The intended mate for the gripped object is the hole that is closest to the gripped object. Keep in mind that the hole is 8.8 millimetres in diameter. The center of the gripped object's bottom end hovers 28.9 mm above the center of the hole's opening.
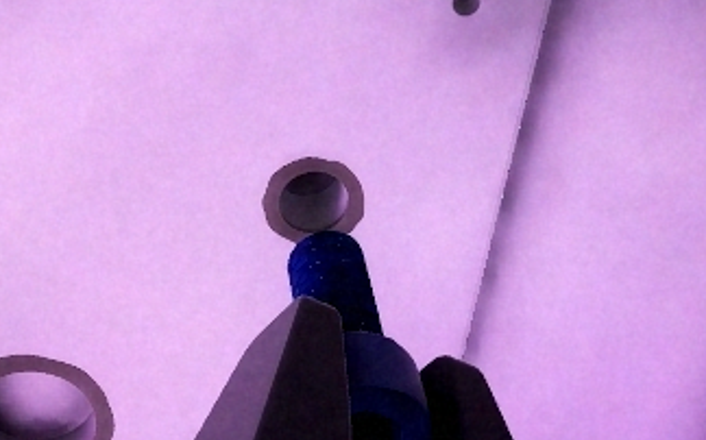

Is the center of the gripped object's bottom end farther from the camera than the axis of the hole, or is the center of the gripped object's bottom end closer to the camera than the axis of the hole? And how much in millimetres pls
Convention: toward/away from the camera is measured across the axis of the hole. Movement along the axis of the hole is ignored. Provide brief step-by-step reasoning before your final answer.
Leading end at (325,259), hole at (313,202)
Gap along the axis ≈ 28.9 mm
Pushed straight in, it lands at (301,137)
Its miss has a component of 66.1 px closer to the camera
Scale that way ≈ 7.09 px/mm
Offset = 66.1 / 7.09 = 9.3 mm
=> 9.3 mm closer
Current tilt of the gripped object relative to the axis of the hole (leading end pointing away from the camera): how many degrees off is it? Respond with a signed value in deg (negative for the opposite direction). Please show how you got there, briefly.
If it were straight, the gripped object would be seen about 32° from end-on
It's seen about 35° from end-on
Its tail end leans 35 - 32 = 3° farther from the camera, so its leading end points closer to the camera
=> -3
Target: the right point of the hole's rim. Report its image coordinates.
(348,195)
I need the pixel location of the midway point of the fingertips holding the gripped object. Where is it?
(349,352)
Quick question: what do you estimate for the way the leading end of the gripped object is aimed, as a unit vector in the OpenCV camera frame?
[-0.11, -0.47, 0.88]
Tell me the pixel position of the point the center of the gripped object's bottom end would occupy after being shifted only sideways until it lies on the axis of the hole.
(339,331)
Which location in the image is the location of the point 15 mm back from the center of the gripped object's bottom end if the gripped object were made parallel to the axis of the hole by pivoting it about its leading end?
(340,340)
